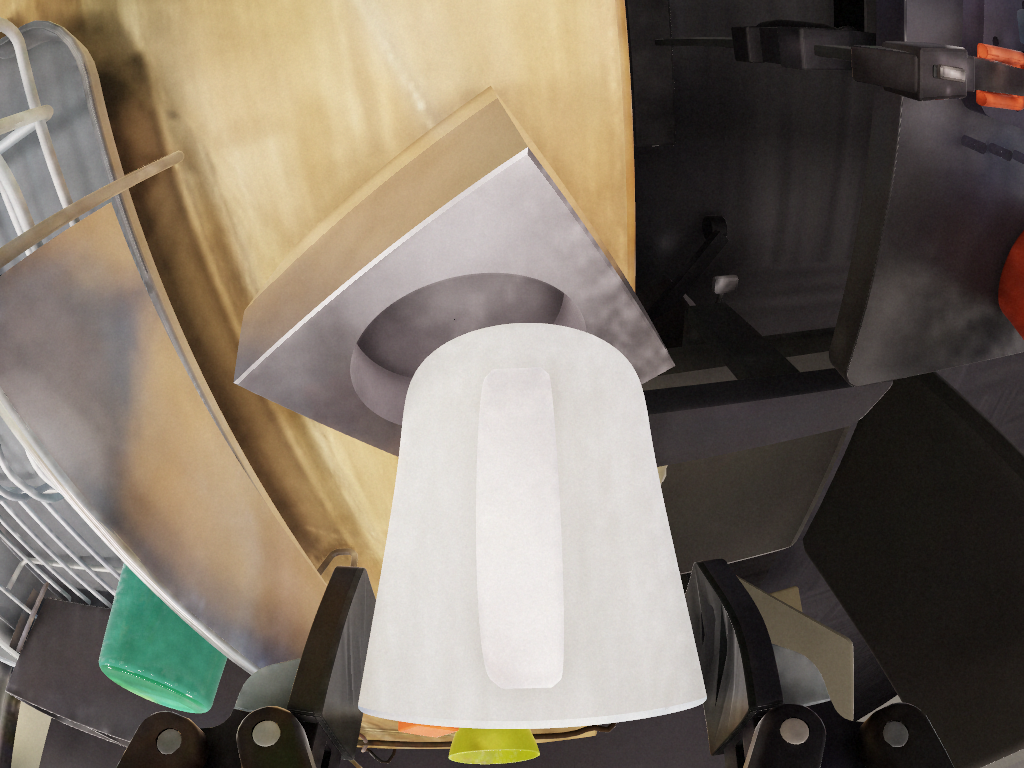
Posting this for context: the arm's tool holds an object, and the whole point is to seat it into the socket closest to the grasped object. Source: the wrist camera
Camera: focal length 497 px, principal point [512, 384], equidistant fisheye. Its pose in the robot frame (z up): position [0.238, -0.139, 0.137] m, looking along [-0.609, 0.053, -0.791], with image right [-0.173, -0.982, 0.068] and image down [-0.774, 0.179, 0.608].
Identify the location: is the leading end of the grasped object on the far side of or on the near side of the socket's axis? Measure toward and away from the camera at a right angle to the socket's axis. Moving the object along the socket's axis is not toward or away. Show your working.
Leading end at [524, 394], socket at [471, 365]
Gap along the axis ≈ 9.3 mm
Pushed straight in, it lands at [516, 368]
Its miss has a component of 14.8 px to the far side
Scale that way ≈ 2.13 px/mm
Offset = 14.8 / 2.13 = 6.9 mm
Answer: far side

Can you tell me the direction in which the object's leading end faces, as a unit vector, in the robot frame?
[0.28, -0.10, -0.95]

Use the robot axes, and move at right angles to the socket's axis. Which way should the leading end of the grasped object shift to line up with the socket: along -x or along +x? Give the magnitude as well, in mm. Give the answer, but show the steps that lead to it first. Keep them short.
Move right ≈ -12.0 mm, along [0.03, -0.99, -0.12]
Move to the far side ≈ -7.0 mm, along [-0.95, 0.01, -0.31]
x: -12.0 × 0.03 + -7.0 × -0.95 = 6.3 mm
Answer: +x, 6.3 mm

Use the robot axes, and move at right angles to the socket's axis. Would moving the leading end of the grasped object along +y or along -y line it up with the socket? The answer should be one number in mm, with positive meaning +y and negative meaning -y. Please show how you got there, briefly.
Move right ≈ -12.0 mm, along [0.03, -0.99, -0.12]
Move to the far side ≈ -7.0 mm, along [-0.95, 0.01, -0.31]
y: -12.0 × -0.99 + -7.0 × 0.01 = 11.8 mm
Answer: 11.8

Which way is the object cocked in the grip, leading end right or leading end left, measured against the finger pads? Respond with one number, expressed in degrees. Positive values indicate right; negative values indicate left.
-1

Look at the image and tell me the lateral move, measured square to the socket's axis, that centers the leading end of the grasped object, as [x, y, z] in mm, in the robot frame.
[6.3, 11.8, 3.5]

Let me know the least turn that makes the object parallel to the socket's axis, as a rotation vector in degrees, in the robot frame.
[12, -1, 4]
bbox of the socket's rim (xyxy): [350, 272, 586, 430]
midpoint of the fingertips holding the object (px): [531, 576]
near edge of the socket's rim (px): [442, 279]
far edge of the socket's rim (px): [491, 424]
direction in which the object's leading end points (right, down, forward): [-0.01, -0.82, 0.58]
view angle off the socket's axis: 52°
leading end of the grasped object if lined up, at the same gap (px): [478, 392]
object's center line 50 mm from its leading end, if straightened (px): [577, 566]
